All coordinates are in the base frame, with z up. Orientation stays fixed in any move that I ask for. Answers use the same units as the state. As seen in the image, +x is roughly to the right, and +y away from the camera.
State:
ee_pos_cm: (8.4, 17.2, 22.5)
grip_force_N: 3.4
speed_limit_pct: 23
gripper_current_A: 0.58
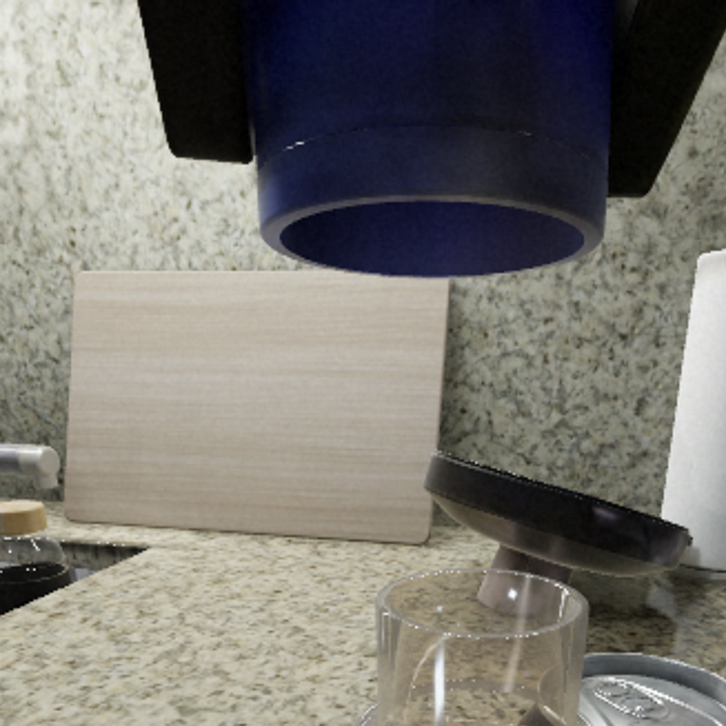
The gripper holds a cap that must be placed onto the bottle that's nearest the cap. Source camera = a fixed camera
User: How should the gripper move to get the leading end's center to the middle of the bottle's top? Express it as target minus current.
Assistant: (0.6, 0.5, -3.6)
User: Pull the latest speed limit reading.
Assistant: 23%
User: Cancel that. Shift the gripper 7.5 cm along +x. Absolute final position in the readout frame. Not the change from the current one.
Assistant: (15.9, 17.2, 22.5)
